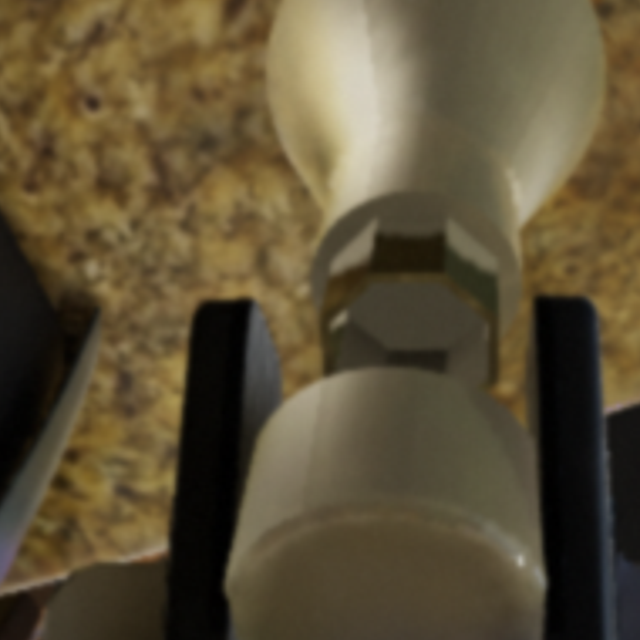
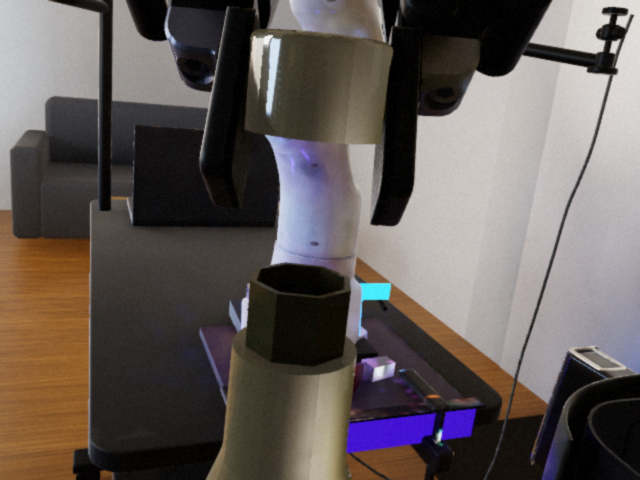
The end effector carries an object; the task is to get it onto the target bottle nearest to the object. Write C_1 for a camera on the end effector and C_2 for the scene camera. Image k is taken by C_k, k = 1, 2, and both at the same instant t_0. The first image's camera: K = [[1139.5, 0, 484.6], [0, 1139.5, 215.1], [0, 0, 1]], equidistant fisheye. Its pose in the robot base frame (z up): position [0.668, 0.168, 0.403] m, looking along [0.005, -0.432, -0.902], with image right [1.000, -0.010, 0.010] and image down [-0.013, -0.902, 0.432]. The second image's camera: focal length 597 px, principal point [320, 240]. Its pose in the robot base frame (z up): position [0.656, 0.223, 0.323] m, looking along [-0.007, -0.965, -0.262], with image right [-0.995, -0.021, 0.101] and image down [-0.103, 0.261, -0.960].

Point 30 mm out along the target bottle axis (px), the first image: [397, 497]
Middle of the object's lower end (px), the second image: [313, 133]
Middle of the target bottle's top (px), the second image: [301, 278]
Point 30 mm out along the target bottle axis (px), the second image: [314, 154]
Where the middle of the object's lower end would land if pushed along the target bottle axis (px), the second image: [298, 285]
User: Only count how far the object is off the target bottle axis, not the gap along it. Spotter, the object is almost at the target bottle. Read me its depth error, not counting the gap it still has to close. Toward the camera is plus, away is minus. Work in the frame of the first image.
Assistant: +5.1 mm
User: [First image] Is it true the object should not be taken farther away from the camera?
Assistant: No
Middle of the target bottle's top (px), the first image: [410, 351]
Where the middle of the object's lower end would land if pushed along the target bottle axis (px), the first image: [411, 318]
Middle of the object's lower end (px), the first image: [396, 490]
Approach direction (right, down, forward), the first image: [-0.01, -0.43, 0.90]
